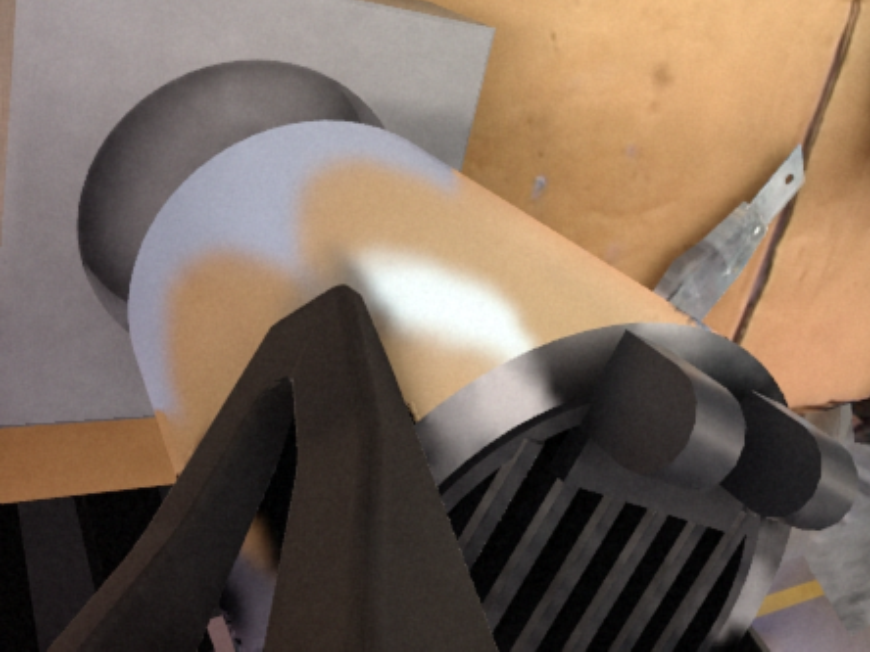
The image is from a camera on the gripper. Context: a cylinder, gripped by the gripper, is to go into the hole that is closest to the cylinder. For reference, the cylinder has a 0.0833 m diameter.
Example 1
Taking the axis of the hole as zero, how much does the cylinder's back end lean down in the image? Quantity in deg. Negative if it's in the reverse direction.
-4
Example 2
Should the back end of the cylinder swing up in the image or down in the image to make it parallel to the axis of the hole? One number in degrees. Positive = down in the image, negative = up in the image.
4
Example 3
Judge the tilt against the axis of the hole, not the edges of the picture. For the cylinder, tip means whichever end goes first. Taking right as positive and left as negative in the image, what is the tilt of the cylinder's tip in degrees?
2°
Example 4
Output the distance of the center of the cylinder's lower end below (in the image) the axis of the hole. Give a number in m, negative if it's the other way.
0.0054
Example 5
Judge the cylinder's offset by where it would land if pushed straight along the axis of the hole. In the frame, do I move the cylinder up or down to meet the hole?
up
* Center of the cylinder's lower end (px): (320, 296)
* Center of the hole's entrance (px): (255, 222)
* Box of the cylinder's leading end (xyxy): [128, 120, 479, 453]
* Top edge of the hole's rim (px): (232, 61)
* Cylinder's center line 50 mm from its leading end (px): (403, 399)
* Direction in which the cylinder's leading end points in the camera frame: [-0.48, -0.37, 0.80]
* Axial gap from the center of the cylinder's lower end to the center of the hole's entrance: 0.0358 m
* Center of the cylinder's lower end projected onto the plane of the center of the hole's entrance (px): (272, 238)
